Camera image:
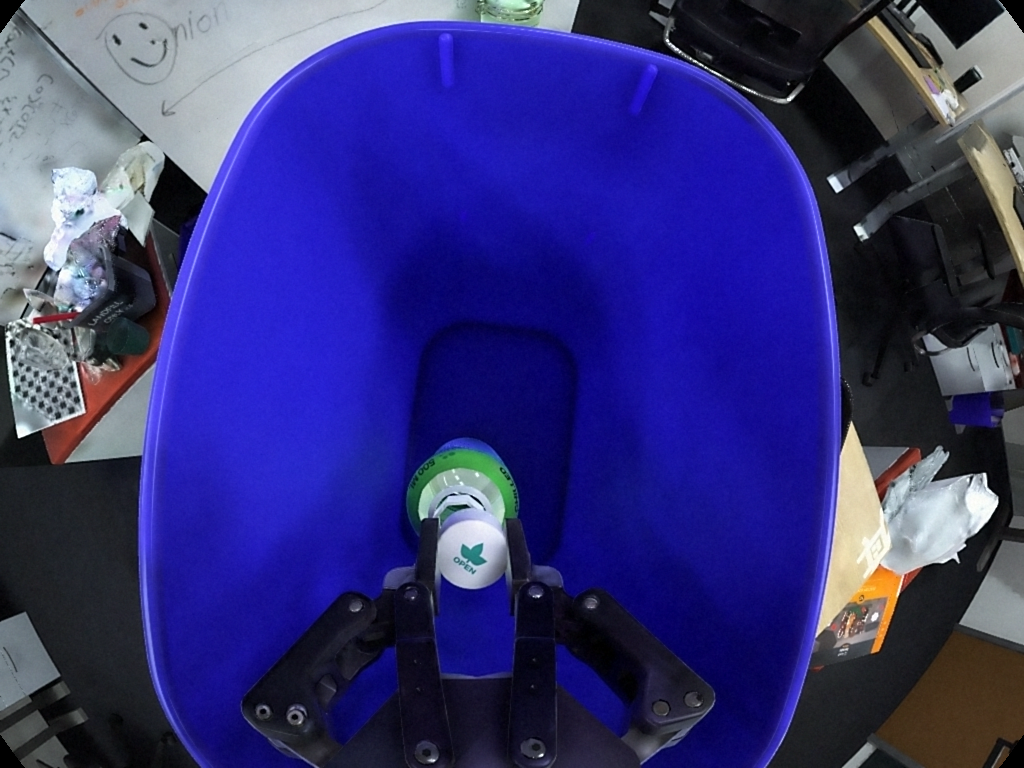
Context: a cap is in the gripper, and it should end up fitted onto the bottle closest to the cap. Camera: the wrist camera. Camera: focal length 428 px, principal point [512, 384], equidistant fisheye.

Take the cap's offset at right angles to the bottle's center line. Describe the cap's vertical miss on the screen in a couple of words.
Too far down
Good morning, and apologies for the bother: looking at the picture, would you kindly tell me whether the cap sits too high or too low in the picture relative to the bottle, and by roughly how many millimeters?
Too low, by 5 mm
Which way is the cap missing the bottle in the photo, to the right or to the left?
It's missing it to the right.
